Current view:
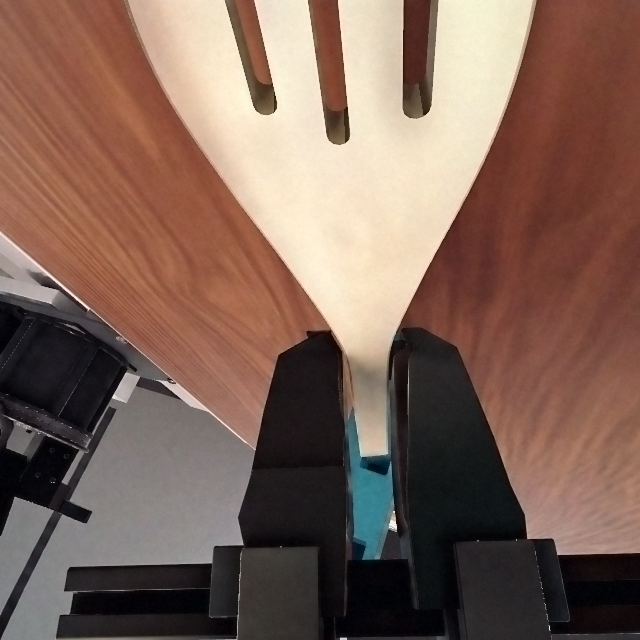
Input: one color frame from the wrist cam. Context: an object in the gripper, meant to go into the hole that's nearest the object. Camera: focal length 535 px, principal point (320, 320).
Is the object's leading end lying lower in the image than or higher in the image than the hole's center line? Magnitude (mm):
0.0 mm
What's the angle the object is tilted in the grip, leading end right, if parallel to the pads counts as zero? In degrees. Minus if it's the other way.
2
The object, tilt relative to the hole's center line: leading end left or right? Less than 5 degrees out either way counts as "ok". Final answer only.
ok
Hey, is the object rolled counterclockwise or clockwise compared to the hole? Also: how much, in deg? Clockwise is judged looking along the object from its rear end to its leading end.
Counterclockwise, 21 degrees
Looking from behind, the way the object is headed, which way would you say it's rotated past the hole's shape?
Counterclockwise.
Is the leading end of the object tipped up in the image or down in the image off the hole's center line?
Down
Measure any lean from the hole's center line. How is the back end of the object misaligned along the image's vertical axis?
Tilted up
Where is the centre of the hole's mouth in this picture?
(375, 460)
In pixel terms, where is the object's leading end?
(373, 446)
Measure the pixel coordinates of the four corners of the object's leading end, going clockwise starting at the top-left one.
(359, 437), (385, 436), (387, 456), (360, 457)
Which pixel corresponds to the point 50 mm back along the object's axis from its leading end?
(365, 376)
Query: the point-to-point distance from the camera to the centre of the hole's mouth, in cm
17.2 cm
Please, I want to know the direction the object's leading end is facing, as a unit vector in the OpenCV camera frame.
[0.12, 0.49, 0.87]
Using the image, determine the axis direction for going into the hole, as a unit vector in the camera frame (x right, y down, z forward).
[0.13, 0.45, 0.88]
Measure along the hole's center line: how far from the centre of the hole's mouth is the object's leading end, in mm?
Unclear from nearly end-on: about 2 to 20 mm. A look from the side would help.
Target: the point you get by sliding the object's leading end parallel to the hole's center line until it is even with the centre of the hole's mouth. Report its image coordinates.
(375, 460)
